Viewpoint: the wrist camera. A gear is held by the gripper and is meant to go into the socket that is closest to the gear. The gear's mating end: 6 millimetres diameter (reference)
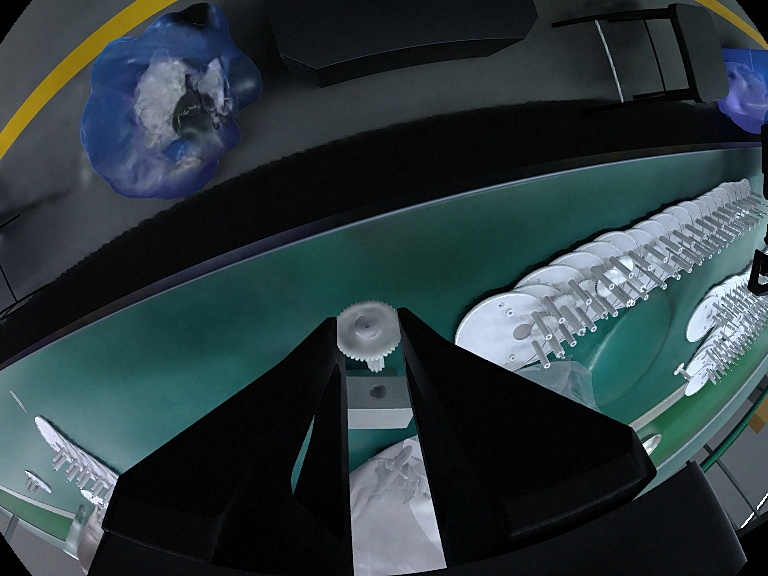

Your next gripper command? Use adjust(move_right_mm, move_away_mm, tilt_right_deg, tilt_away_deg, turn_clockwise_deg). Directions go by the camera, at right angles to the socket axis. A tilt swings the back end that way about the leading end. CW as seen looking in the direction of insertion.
adjust(2.5, 5.1, 9, 5, 0)
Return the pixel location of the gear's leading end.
[376, 365]
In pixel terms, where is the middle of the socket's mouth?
[378, 391]
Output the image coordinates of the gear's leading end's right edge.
[384, 365]
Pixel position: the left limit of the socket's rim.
[369, 389]
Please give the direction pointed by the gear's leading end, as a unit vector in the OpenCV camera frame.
[0.08, 0.63, 0.77]
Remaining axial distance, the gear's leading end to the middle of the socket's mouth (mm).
34.1 mm
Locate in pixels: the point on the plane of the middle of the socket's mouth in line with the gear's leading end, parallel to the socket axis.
[371, 400]
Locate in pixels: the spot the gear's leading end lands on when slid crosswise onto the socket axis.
[385, 354]
